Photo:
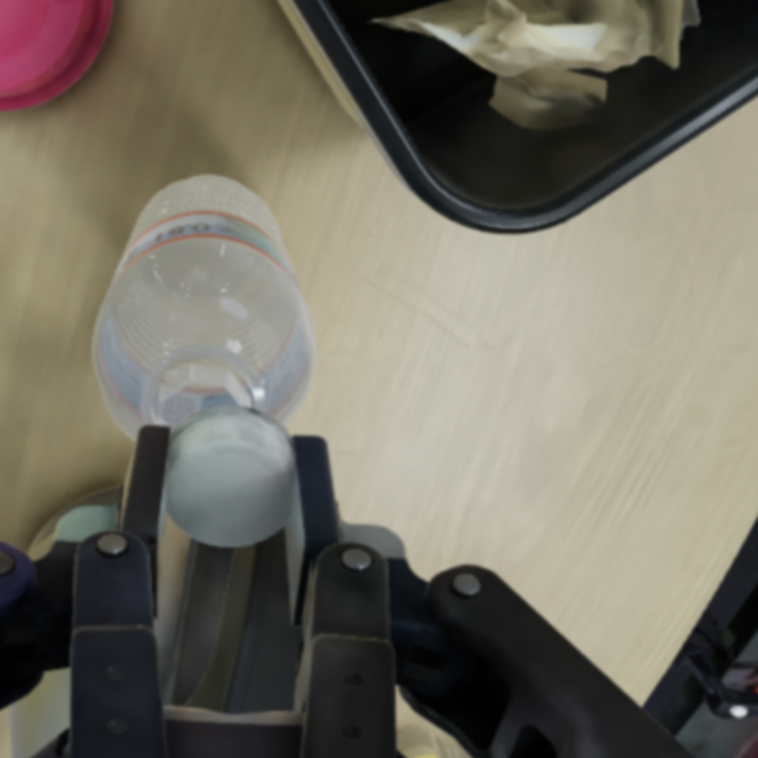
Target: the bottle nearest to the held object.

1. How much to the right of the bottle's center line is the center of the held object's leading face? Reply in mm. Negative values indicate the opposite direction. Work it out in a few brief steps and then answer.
Leading end at (230, 462), bottle at (202, 422)
Gap along the axis ≈ 19.8 mm
Pushed straight on, it lands at (228, 423)
Its miss has a component of 25.8 px to the right
Scale that way ≈ 4.28 px/mm
Offset = 25.8 / 4.28 = 6.0 mm
So: 6.0
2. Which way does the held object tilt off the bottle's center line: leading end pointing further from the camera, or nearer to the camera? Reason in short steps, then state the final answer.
Leading end at (230, 462)
10 mm back along its center line: (230, 490)
If it were straight, that would be at (231, 485)
The difference has a component of 5.1 px further from the camera
At about 4.27 px/mm, that's 5.1 / 4.27 = 1.2 mm
Its back end leans asin(1.2 / 10) = 7° that way, so its leading end points nearer to the camera
So: nearer
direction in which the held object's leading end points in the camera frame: [0.00, -0.40, 0.92]
